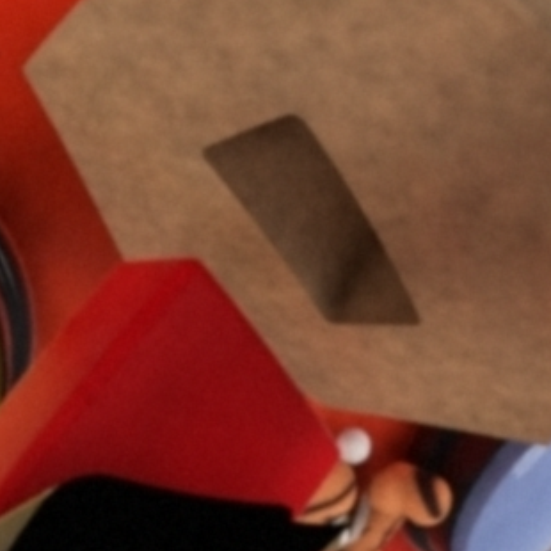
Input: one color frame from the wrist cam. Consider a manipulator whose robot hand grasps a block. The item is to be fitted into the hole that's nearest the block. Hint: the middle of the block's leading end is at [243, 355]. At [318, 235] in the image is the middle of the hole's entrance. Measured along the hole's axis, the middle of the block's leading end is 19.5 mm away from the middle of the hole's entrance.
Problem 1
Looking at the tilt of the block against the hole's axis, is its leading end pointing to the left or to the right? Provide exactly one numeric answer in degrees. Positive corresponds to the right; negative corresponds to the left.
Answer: +5
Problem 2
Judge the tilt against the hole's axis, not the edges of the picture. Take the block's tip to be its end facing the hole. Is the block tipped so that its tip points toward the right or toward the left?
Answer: Its tip points toward the right.
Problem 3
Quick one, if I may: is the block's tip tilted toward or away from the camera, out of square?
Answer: Toward
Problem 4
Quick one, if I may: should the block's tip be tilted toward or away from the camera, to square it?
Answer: Away
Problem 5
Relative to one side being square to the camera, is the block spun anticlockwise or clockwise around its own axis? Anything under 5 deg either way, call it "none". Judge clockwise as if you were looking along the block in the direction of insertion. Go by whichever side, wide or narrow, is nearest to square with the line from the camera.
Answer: Clockwise
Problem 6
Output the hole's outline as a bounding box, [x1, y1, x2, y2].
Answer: [196, 110, 424, 326]
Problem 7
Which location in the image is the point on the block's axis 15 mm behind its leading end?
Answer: [153, 471]
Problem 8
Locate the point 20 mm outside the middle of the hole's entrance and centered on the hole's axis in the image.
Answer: [239, 359]
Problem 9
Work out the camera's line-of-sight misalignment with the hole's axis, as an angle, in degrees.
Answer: 48 deg
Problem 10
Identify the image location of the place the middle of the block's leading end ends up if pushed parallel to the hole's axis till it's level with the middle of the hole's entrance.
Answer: [319, 234]
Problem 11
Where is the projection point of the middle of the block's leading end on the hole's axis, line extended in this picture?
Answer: [242, 355]
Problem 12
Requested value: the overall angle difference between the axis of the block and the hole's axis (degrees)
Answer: 8 deg
